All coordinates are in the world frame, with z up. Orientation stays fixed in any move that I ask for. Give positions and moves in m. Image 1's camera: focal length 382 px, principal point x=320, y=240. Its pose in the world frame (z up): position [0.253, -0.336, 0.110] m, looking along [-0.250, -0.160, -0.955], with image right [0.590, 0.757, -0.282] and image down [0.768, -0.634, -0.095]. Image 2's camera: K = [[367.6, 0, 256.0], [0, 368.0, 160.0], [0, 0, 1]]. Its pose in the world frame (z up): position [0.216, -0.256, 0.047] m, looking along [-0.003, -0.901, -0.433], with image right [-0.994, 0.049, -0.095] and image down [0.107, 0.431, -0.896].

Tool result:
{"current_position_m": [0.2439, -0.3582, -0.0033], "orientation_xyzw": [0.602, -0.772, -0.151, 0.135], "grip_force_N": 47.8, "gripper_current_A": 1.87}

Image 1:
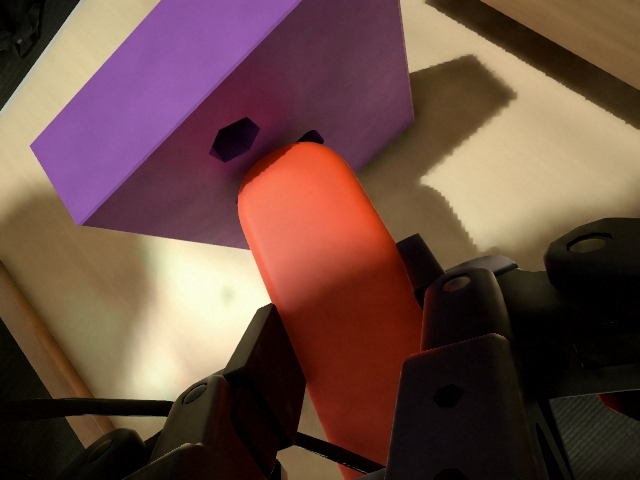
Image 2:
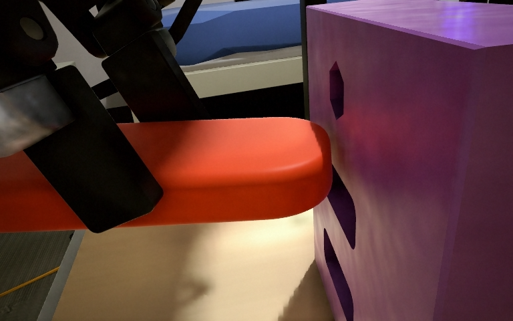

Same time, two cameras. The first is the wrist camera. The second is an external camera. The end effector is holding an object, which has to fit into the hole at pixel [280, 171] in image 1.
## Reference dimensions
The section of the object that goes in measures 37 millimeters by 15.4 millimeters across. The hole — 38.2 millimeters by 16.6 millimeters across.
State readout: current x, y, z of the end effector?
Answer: [0.2439, -0.3582, -0.0033]
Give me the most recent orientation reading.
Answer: [0.602, -0.772, -0.151, 0.135]
